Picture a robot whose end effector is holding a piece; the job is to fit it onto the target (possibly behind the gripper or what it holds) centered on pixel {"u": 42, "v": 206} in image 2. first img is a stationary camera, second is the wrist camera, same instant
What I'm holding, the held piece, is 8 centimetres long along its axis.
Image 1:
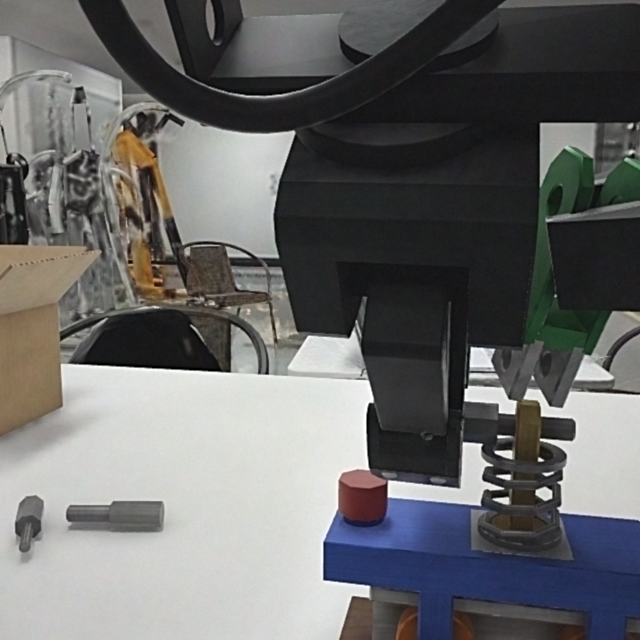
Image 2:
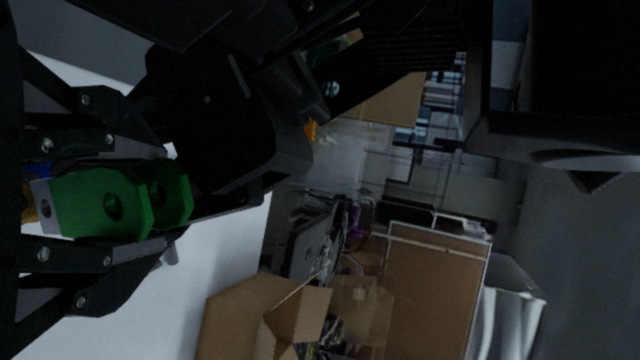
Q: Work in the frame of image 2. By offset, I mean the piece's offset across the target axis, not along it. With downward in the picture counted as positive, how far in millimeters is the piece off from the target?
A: -3.8 mm

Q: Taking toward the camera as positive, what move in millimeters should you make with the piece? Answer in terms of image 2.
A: 0.8 mm

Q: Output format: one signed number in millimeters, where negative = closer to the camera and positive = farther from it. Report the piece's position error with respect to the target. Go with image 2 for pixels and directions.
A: 0.8

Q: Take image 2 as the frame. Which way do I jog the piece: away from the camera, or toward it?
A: toward

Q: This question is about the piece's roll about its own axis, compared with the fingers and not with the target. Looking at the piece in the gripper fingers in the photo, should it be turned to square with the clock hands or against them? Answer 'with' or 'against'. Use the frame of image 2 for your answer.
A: with

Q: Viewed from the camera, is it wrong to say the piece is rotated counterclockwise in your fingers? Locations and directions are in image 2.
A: No

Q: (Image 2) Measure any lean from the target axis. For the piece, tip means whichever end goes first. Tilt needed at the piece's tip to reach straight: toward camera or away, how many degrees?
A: Toward, 18°

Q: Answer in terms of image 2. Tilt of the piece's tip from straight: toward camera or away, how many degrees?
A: Away, 18°

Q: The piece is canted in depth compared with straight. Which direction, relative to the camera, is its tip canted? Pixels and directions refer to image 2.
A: Away from the camera

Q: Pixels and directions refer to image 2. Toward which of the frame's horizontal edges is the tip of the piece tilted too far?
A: Toward the bottom edge

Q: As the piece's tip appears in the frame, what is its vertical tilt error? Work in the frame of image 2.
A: Tip tilted down
